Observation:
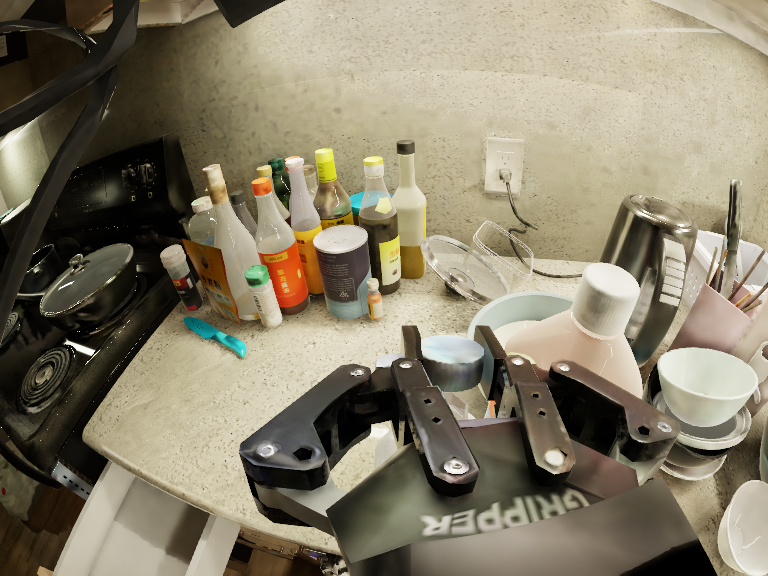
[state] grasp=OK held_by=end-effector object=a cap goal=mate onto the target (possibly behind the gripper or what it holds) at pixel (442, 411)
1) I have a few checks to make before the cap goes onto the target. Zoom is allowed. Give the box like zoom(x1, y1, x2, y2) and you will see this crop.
zoom(370, 300, 540, 470)
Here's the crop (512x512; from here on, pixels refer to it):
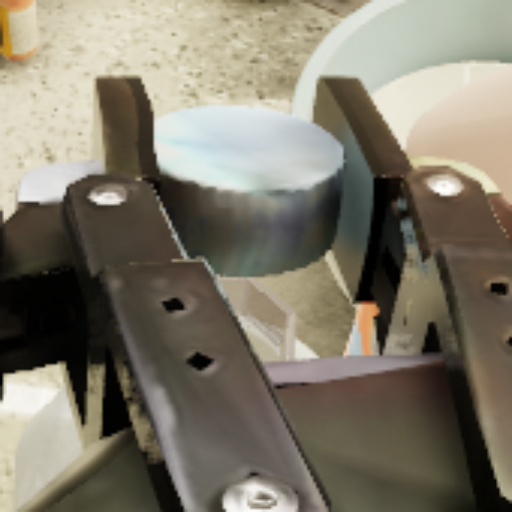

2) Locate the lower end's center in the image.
[233, 225]

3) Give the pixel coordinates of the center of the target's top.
[218, 335]

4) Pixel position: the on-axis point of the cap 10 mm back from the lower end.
[239, 168]

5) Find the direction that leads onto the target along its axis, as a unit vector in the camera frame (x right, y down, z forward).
[0.07, 0.80, 0.60]

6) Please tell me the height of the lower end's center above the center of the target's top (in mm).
14.3 mm

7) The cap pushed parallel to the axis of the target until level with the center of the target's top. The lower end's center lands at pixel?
[227, 278]

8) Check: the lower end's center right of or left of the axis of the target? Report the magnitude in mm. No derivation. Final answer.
Right, 0.3 mm

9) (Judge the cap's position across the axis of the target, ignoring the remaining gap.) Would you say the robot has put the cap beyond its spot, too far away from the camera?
Yes

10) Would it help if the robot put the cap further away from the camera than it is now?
No

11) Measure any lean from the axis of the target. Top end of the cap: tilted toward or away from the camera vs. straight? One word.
away

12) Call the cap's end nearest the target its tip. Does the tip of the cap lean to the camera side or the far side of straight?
It leans to the camera side, by 23.4°.
